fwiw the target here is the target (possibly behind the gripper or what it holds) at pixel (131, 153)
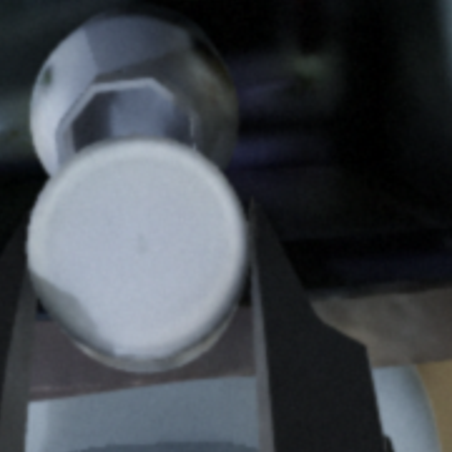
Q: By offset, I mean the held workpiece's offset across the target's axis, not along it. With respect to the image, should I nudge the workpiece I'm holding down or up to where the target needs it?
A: up
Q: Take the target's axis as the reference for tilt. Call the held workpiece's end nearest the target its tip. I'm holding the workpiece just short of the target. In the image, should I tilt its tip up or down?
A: Up
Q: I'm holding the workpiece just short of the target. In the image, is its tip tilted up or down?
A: Down
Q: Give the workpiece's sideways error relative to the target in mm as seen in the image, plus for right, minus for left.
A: +2.3 mm
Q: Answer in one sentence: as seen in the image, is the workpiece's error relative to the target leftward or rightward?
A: Its error is rightward.
